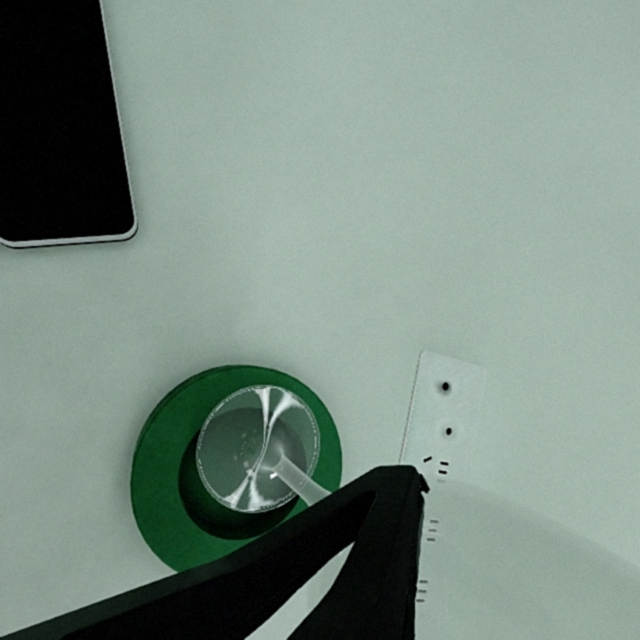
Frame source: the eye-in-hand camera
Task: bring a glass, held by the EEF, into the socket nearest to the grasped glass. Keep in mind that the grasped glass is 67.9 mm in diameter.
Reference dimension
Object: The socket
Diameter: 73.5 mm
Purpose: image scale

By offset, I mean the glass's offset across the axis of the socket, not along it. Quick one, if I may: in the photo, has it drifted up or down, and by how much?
Up, 17 mm
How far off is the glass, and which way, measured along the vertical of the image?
17 mm toward the top
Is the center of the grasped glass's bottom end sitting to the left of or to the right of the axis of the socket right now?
Right
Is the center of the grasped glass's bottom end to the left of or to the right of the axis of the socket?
Right
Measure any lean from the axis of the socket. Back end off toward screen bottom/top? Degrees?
Toward screen bottom, 2°
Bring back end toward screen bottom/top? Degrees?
Toward screen top, 2°
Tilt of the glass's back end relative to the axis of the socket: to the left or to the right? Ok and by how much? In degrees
1° right
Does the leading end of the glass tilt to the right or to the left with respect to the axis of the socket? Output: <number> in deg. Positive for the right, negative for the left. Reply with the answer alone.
-1
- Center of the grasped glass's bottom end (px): [260, 447]
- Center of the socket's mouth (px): [245, 472]
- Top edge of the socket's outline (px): [246, 407]
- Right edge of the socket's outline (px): [306, 466]
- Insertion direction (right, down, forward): [-0.37, 0.06, 0.93]
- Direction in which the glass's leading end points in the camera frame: [-0.38, 0.03, 0.93]
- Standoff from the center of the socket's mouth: 15 mm
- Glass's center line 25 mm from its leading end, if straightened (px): [272, 458]
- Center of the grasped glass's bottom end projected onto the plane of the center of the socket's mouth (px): [254, 442]
